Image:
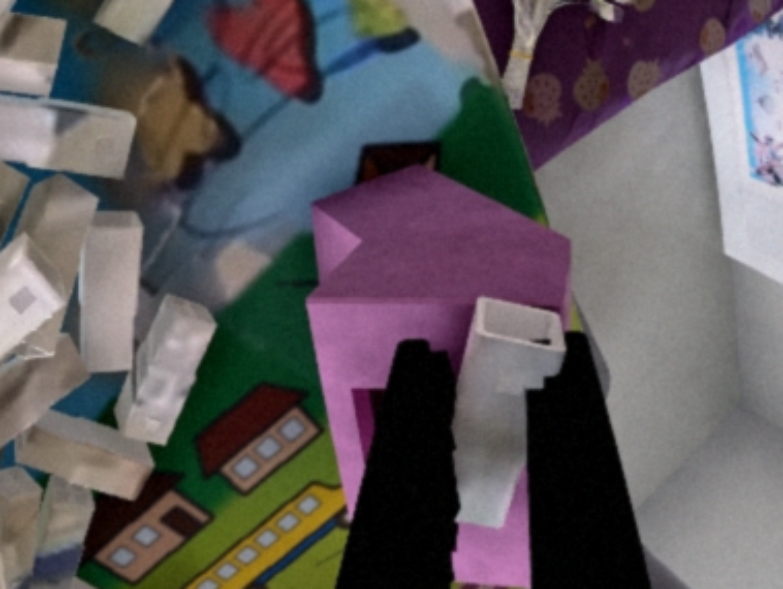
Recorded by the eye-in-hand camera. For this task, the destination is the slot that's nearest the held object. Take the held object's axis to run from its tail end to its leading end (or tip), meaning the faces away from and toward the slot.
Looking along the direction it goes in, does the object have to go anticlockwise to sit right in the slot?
Yes
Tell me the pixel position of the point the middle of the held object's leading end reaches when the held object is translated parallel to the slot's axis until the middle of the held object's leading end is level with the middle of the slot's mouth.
(497, 381)
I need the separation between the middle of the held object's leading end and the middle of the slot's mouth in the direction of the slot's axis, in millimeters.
4
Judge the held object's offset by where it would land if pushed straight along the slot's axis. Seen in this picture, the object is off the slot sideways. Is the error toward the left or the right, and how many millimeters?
Toward the right, 7 mm
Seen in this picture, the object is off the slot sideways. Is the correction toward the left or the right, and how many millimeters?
Toward the left, 7 mm
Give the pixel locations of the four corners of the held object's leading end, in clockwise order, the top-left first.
(478, 295), (559, 313), (505, 482), (436, 469)
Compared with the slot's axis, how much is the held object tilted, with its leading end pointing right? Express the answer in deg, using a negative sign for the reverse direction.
-7.7
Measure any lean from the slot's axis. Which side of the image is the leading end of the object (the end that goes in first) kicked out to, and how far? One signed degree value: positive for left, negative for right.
7.7°
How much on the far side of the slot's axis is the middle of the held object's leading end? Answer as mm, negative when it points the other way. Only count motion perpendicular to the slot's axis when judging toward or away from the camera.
-21
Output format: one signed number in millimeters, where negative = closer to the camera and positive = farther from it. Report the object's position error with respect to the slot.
-21
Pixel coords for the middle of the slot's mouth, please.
(409, 476)
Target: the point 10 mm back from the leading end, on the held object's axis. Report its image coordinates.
(492, 445)
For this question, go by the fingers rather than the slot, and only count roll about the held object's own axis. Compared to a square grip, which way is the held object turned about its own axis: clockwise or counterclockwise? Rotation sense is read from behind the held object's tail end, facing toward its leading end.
clockwise
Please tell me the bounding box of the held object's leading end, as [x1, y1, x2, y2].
[436, 295, 559, 482]
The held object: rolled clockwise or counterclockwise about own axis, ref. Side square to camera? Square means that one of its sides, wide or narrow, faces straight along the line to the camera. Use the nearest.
clockwise
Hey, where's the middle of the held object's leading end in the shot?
(493, 397)
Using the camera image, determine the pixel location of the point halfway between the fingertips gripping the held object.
(494, 390)
